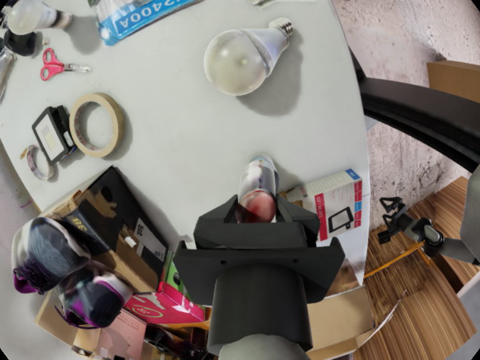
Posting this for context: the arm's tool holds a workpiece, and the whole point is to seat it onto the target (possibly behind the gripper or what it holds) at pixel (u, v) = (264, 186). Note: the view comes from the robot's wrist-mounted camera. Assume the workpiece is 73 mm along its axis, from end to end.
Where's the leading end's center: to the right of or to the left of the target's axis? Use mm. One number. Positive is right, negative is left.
-6.1
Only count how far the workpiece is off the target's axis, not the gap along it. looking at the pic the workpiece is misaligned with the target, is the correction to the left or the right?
to the right
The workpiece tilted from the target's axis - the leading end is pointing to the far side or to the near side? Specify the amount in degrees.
far side, 3°
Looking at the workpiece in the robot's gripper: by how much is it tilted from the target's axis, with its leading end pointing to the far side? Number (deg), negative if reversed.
3
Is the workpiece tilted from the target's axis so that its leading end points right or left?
right
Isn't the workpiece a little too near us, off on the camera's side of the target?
Yes
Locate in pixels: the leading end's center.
(257, 178)
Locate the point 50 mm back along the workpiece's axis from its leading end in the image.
(257, 202)
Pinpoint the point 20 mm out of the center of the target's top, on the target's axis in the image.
(266, 194)
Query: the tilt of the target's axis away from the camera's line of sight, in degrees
32°
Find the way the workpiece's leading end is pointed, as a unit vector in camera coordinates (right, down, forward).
[0.07, -0.46, 0.88]
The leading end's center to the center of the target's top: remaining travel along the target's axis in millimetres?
3.0 mm
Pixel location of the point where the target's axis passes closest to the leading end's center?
(264, 187)
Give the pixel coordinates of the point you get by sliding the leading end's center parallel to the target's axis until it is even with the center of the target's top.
(256, 177)
